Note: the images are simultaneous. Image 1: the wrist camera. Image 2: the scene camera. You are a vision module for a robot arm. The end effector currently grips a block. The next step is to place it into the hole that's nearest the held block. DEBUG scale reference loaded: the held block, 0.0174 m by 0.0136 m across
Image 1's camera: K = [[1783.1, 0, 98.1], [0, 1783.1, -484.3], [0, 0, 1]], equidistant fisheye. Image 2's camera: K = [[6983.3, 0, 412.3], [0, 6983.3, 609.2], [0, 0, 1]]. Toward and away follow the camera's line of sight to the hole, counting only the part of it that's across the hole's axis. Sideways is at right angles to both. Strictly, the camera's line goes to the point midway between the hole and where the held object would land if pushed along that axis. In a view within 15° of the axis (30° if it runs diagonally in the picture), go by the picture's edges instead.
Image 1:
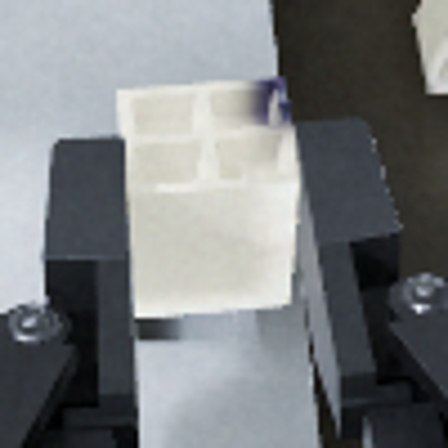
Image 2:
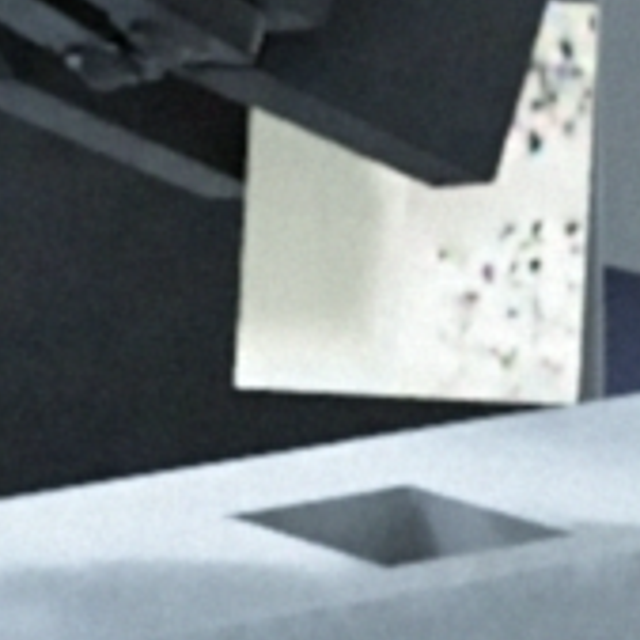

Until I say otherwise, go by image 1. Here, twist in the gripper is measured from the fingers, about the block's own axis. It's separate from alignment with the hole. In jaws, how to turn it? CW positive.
+3°
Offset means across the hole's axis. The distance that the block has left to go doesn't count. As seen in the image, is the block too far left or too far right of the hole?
Too far right
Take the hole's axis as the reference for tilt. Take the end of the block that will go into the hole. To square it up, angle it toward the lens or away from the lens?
Away from the lens
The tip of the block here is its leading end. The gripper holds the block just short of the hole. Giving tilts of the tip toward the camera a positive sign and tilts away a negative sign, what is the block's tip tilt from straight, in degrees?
+6°
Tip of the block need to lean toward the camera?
No
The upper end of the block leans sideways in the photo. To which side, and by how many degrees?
Left, 11°
